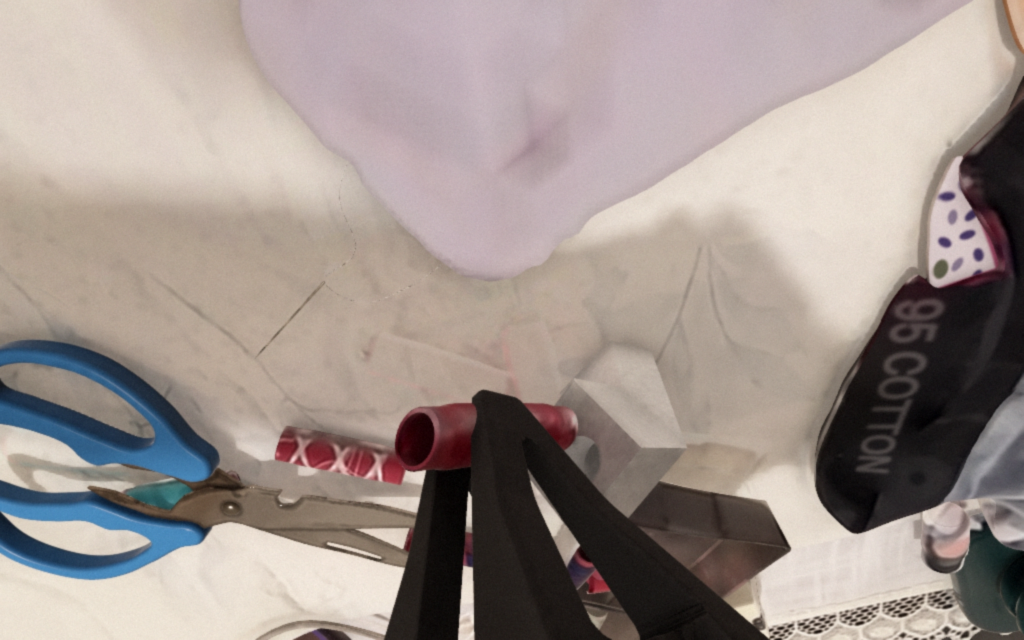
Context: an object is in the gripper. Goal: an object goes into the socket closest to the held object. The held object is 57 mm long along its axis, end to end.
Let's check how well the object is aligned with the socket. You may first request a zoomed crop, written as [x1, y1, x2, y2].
[330, 260, 630, 560]
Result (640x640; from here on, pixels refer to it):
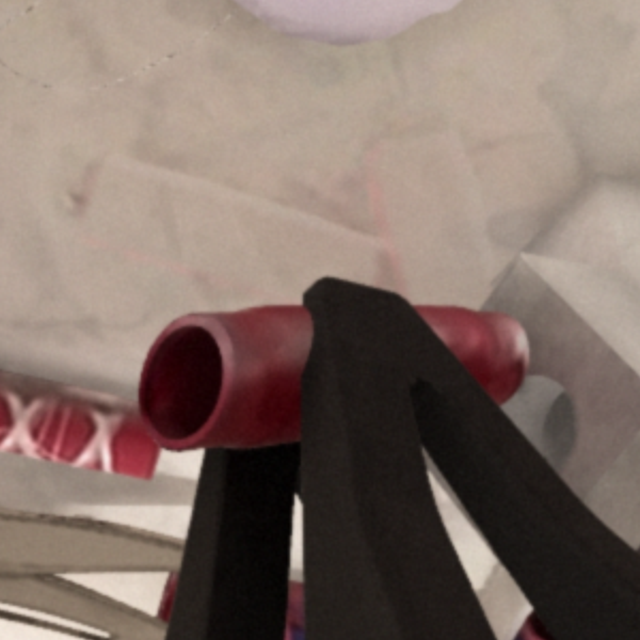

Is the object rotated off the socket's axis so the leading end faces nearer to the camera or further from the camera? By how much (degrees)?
further, 1.0°

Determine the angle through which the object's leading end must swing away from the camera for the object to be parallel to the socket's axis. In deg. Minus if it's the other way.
-1.0

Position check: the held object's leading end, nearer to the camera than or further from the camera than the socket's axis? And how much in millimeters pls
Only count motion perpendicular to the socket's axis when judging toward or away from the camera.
further, 2 mm

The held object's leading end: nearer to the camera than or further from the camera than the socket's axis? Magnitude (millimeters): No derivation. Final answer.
further, 2 mm

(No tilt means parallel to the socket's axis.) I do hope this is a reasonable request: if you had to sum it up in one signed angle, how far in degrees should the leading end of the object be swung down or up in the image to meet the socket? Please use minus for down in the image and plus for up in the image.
-4.0°

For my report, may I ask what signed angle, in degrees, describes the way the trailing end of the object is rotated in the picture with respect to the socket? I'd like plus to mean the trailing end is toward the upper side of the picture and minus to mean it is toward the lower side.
-4.0°
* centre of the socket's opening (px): (527, 432)
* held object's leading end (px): (488, 361)
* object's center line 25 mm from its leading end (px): (378, 368)
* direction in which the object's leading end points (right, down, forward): [0.61, 0.12, 0.78]
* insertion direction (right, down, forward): [0.62, 0.19, 0.76]
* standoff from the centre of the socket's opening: 7 mm
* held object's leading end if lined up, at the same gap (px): (500, 433)
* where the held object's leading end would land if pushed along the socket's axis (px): (514, 362)
